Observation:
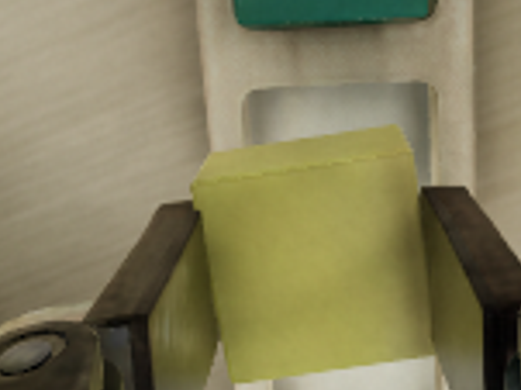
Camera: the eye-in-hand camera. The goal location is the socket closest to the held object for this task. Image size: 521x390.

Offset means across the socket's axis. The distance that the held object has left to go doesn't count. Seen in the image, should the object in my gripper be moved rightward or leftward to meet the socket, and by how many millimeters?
Rightward, 5.0 mm
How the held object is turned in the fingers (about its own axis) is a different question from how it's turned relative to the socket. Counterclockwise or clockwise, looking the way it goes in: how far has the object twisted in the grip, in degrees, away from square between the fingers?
counterclockwise, 5 degrees
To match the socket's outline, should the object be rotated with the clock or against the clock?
with
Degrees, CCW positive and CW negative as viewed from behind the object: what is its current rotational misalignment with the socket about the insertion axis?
6°
